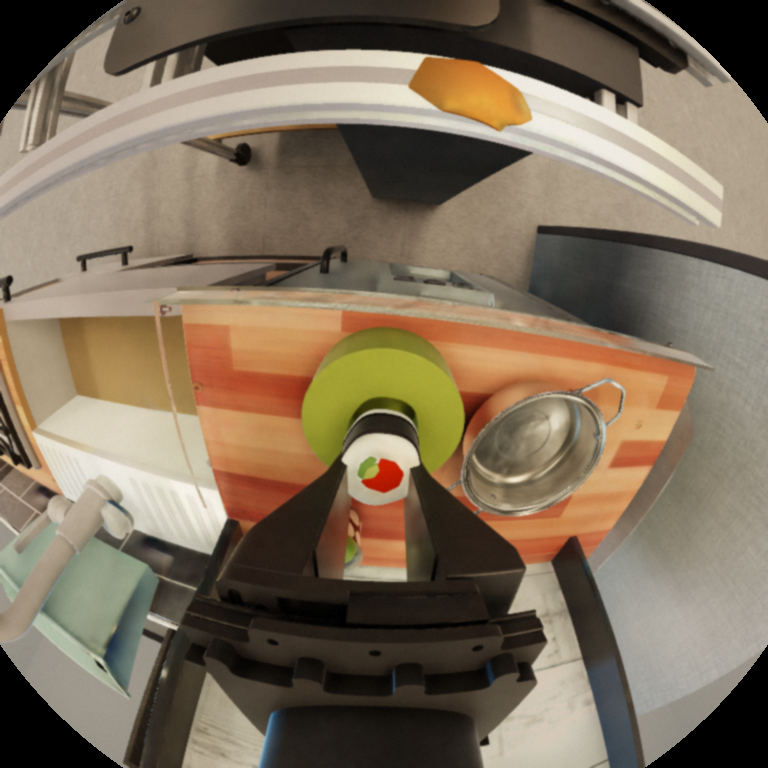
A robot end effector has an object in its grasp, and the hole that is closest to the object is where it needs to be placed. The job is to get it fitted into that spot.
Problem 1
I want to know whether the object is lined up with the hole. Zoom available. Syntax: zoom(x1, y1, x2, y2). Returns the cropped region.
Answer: zoom(290, 330, 470, 510)
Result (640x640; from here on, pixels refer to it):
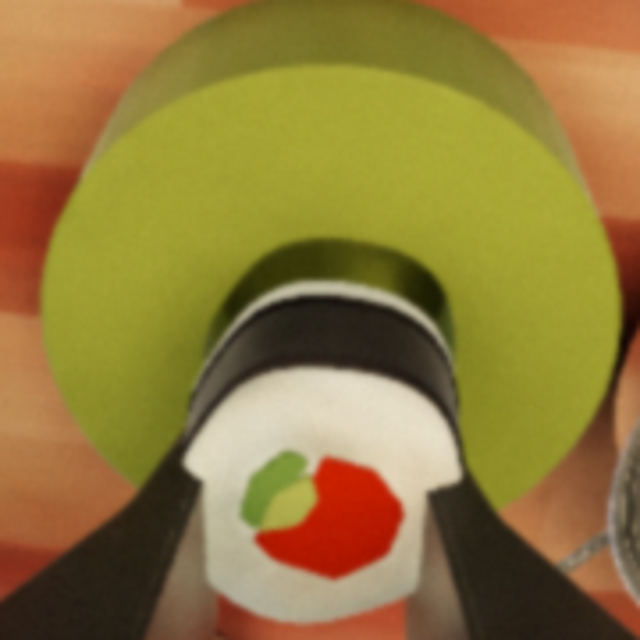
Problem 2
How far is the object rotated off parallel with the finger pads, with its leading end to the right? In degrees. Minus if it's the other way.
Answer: 1
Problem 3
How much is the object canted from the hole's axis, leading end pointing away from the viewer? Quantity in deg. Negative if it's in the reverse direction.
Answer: 11
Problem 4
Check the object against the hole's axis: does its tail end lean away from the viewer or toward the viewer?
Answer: toward
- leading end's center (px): x=323, y=394
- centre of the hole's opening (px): x=329, y=346
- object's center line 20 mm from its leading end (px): x=318, y=467
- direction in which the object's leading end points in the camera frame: [0.02, -0.26, 0.97]
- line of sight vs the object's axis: 25°
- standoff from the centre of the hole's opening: 11.8 mm
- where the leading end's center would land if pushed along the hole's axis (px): x=326, y=344
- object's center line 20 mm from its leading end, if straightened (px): x=319, y=495
